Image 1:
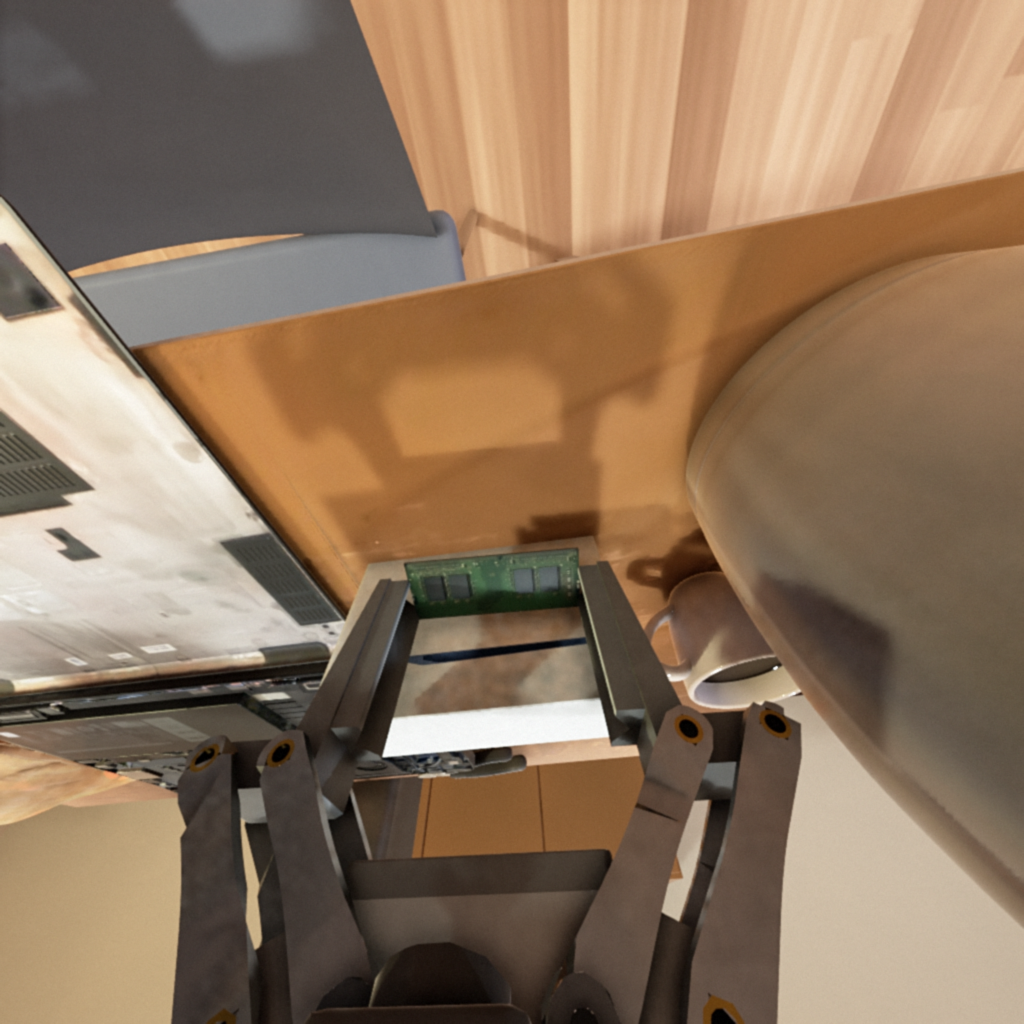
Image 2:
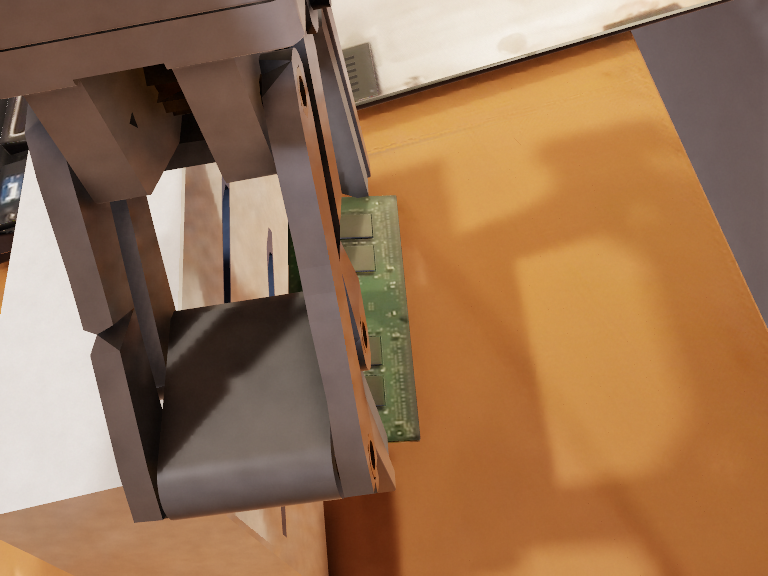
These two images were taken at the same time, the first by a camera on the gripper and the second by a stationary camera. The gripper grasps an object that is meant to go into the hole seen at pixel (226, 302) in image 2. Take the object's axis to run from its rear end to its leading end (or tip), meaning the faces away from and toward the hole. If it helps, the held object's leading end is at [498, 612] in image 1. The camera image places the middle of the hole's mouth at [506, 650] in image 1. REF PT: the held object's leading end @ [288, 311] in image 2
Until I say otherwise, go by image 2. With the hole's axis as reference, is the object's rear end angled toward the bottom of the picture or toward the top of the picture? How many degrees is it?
12 degrees down
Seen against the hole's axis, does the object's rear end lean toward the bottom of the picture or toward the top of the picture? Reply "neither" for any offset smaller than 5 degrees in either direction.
Down
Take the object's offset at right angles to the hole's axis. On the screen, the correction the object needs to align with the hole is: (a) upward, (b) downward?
(a) upward
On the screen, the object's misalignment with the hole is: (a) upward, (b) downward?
(b) downward
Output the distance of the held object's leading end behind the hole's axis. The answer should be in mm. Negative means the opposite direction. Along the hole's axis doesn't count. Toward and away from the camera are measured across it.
10.5
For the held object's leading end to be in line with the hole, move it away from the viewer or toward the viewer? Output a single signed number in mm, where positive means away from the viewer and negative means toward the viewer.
-10.5
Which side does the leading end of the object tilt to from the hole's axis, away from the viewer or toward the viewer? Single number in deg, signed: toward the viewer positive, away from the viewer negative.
12
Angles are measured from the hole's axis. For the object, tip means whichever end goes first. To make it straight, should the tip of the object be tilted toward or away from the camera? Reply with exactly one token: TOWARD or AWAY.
AWAY
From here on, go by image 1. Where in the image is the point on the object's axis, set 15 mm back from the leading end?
[494, 583]
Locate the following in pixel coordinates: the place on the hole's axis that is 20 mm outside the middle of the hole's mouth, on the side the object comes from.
[498, 625]
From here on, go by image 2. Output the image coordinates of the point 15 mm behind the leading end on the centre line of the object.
[351, 308]
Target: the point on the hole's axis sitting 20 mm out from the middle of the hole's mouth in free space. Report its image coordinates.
[309, 280]
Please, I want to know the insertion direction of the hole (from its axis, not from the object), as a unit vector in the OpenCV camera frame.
[-0.96, 0.25, 0.16]
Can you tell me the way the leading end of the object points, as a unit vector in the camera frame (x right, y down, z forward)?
[-1.00, 0.04, -0.06]
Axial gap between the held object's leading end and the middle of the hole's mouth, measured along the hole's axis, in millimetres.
10.6 mm
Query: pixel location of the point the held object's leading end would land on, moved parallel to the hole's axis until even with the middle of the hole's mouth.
[247, 322]
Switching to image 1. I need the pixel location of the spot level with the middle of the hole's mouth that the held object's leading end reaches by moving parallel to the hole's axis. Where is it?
[502, 626]
